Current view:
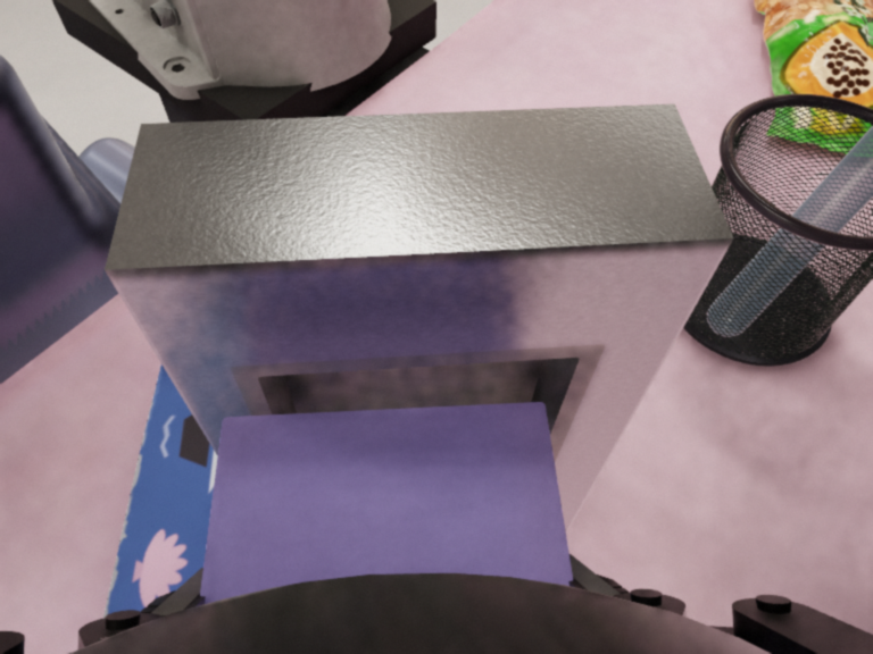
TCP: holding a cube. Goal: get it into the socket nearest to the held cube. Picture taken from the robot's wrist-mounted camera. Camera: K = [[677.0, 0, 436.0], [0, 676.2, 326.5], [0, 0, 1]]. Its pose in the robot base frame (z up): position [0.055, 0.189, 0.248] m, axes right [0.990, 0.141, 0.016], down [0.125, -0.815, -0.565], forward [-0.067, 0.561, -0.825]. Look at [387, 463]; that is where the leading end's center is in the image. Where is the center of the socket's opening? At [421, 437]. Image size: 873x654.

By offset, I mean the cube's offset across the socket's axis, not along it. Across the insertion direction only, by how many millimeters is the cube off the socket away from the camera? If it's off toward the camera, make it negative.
-5.5 mm

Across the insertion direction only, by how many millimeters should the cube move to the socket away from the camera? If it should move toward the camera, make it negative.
+5.5 mm

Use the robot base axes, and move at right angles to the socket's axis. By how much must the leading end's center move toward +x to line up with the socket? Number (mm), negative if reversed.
9.1

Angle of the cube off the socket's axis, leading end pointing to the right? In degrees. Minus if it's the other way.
0

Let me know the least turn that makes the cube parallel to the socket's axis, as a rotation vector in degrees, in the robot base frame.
[-3, -1, 0]

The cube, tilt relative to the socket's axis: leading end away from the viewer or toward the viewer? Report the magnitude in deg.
toward, 3°

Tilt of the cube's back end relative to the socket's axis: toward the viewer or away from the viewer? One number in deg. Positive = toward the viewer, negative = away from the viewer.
-3

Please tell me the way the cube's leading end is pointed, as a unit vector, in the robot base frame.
[-0.22, 0.97, 0.06]

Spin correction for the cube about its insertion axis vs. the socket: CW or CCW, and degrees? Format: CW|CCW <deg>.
CCW 2

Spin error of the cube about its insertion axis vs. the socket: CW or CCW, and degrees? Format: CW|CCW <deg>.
CW 2
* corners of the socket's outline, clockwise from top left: [257, 376], [580, 357], [535, 479], [304, 495]
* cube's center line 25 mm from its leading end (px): [391, 564]
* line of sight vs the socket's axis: 65°
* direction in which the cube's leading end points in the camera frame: [-0.08, -0.85, 0.51]

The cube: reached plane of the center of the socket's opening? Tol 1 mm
no
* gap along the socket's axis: 9.3 mm
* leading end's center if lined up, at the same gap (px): [423, 469]
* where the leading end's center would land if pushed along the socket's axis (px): [385, 430]
